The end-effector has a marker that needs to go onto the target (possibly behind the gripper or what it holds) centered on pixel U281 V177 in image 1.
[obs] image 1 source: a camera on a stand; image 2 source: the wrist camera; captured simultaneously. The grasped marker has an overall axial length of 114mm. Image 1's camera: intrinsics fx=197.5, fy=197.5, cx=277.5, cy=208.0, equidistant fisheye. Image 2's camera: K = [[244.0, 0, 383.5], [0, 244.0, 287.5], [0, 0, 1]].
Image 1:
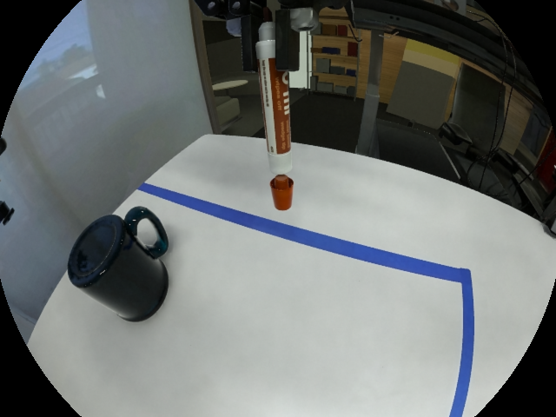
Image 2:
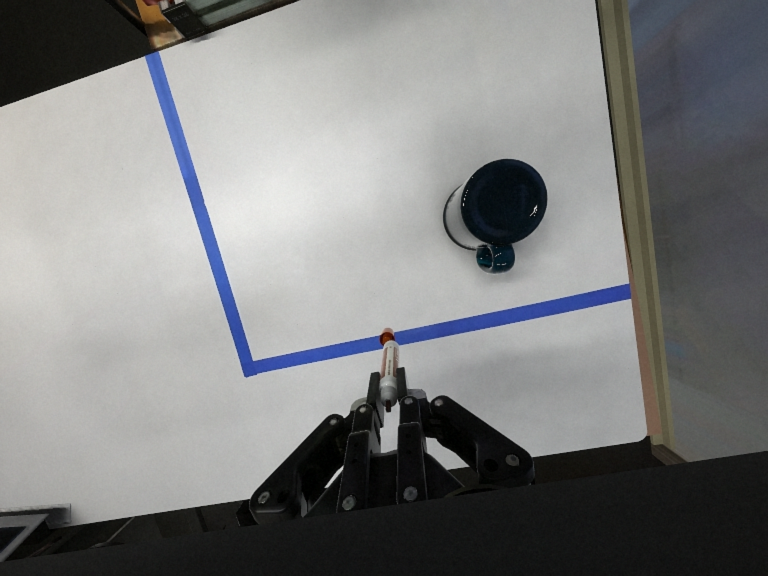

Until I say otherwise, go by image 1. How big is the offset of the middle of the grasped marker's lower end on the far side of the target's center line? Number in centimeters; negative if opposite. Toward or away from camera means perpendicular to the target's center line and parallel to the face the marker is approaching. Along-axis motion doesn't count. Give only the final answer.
+0.85
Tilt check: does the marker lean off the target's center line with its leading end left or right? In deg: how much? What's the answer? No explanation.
right, 1.1°
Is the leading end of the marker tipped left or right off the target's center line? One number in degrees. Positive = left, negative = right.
-1.1
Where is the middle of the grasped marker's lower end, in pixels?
(280, 168)
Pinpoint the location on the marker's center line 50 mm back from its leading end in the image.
(275, 104)
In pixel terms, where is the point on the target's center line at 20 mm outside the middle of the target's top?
(280, 153)
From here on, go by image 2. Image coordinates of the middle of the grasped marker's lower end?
(391, 347)
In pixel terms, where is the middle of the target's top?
(386, 341)
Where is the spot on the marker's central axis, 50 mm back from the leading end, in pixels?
(390, 368)
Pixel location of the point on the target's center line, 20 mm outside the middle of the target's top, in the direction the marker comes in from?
(385, 347)
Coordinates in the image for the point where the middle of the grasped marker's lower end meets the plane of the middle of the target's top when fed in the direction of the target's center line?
(391, 347)
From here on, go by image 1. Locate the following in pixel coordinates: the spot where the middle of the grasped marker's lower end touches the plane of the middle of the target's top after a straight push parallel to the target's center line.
(280, 170)
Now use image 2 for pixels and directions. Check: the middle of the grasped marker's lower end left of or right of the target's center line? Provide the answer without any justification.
right
